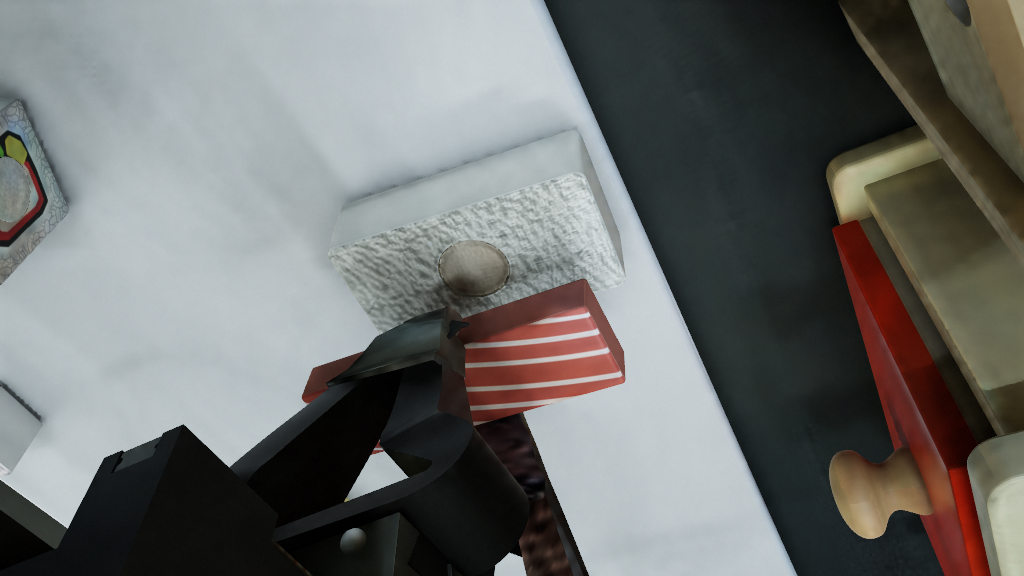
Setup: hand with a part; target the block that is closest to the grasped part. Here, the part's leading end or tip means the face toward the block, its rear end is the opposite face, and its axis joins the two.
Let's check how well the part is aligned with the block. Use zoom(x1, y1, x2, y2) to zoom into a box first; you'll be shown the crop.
zoom(120, 6, 690, 576)
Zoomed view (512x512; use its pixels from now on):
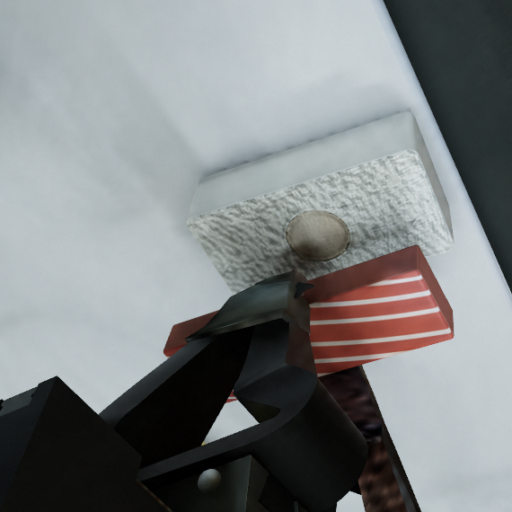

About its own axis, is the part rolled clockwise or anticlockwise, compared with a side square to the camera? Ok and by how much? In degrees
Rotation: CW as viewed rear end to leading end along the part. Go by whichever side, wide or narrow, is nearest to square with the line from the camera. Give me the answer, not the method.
35° anticlockwise

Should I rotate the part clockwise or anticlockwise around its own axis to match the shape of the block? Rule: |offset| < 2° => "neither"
Clockwise

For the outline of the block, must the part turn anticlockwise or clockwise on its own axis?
Clockwise

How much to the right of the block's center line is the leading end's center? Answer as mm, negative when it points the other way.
-1

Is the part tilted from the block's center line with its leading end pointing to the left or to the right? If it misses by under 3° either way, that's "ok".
ok

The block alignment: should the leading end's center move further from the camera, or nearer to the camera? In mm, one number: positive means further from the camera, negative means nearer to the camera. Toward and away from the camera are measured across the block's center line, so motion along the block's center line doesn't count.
-10
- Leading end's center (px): [308, 317]
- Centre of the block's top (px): [320, 236]
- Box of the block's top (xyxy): [183, 146, 456, 309]
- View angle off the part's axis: 44°
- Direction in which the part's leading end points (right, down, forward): [0.06, -0.62, 0.78]
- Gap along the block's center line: 24 mm
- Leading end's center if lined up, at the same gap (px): [313, 291]
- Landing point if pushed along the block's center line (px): [315, 261]
